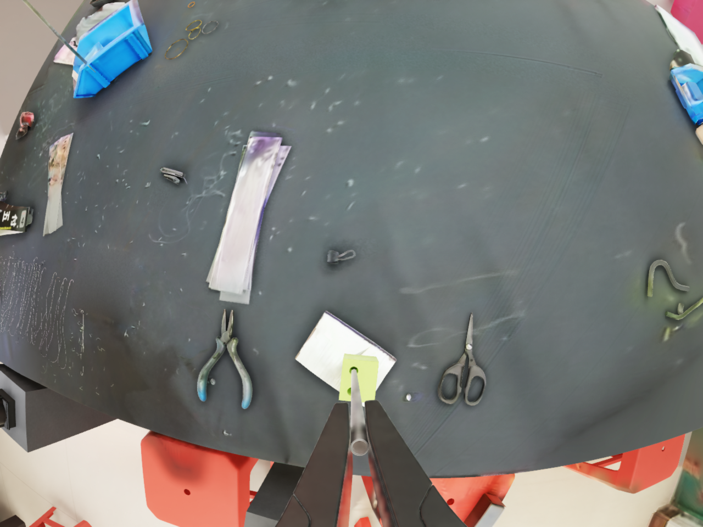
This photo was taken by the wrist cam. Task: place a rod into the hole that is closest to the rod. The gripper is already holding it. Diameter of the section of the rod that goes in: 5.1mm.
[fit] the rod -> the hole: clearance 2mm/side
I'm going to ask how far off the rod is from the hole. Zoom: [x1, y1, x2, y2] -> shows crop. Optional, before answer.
[310, 330, 410, 430]
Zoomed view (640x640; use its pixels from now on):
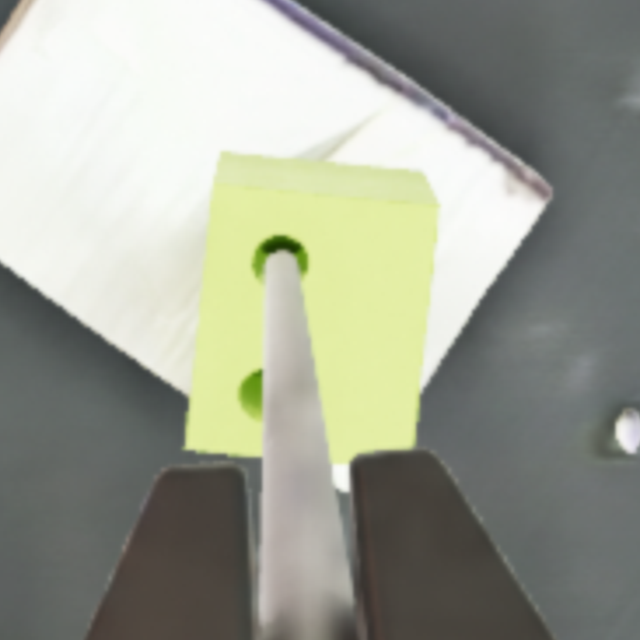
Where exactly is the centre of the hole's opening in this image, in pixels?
(280, 263)
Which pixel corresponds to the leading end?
(281, 267)
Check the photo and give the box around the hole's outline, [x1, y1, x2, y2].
[252, 235, 308, 291]
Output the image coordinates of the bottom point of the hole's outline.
(280, 291)
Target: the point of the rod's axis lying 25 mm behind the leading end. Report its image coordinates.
(282, 283)
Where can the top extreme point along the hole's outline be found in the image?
(280, 235)
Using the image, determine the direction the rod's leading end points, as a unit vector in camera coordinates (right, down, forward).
[0.00, 0.23, 0.97]
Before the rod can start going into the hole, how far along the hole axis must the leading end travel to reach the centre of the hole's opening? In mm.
Unclear from nearly end-on: about 11 to 47 mm. A side view would settle it.
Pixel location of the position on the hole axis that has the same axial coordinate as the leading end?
(280, 293)
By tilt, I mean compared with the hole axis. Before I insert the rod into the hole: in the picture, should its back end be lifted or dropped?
Dropped
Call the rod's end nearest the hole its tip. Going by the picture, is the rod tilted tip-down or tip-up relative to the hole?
tip-down
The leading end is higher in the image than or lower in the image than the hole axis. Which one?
Higher
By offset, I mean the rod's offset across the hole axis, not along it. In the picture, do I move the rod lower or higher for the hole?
Move it lower in the picture.
